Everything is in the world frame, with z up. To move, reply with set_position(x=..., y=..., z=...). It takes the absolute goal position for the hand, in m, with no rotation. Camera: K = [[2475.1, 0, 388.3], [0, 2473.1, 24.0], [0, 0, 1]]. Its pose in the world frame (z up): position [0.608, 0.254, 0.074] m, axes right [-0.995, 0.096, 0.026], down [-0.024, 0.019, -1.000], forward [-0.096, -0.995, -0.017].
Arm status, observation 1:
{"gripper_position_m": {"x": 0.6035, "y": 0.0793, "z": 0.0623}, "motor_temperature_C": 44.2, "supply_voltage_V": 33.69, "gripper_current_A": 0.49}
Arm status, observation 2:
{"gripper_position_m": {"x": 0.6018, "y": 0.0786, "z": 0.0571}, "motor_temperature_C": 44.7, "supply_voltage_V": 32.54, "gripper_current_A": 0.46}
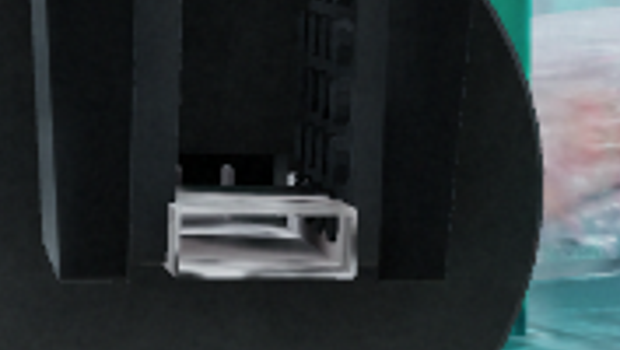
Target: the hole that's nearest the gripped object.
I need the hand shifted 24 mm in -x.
set_position(x=0.5778, y=0.0786, z=0.0571)
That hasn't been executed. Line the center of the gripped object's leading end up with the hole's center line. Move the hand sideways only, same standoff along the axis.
set_position(x=0.6013, y=0.0786, z=0.0571)
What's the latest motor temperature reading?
44.7 C
